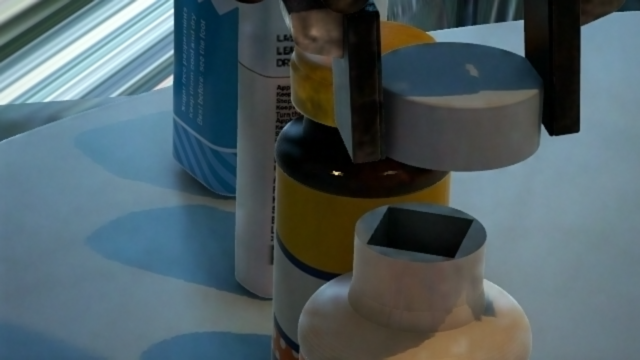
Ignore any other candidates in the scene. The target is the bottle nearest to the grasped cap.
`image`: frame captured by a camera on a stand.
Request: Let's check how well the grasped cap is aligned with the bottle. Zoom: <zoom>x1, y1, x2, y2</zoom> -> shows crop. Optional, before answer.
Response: <zoom>260, 20, 600, 360</zoom>
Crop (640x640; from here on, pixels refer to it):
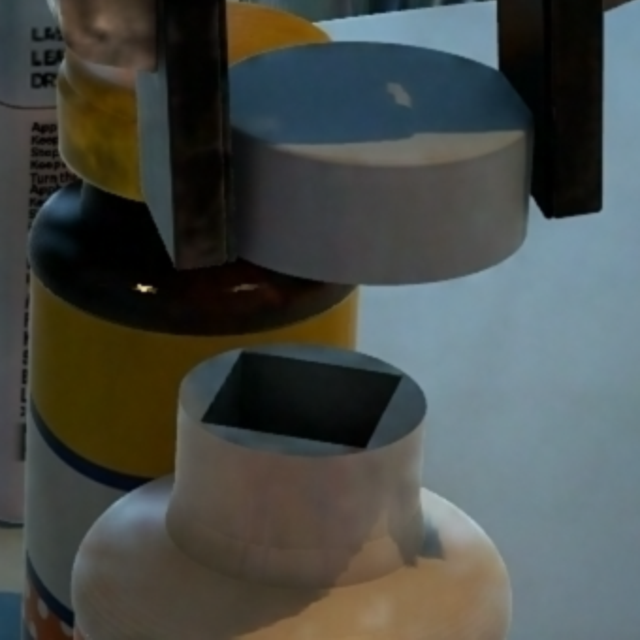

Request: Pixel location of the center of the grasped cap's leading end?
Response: [364, 218]

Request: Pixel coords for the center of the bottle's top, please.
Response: [302, 398]

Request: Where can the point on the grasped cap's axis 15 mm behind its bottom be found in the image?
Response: [370, 103]

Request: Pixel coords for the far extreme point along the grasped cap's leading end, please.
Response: [367, 156]

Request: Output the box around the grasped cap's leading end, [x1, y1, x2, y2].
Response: [202, 156, 527, 285]

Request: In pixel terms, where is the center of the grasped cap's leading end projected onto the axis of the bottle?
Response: [314, 189]

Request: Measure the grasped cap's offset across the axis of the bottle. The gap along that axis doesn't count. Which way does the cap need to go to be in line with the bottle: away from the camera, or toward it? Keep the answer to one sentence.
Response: It needs to go away from the camera.

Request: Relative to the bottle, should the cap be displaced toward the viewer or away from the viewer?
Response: Away from the viewer

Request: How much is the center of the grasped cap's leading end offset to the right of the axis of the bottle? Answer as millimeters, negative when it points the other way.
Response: 6.2

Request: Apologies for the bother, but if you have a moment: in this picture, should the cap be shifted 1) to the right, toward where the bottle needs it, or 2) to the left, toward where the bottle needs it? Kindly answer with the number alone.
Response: 2

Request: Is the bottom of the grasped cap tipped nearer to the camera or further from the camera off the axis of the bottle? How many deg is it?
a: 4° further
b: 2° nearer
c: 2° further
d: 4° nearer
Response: b

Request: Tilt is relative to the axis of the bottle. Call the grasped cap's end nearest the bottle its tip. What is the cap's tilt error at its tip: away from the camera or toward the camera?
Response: The tip is off by 2° toward the camera.
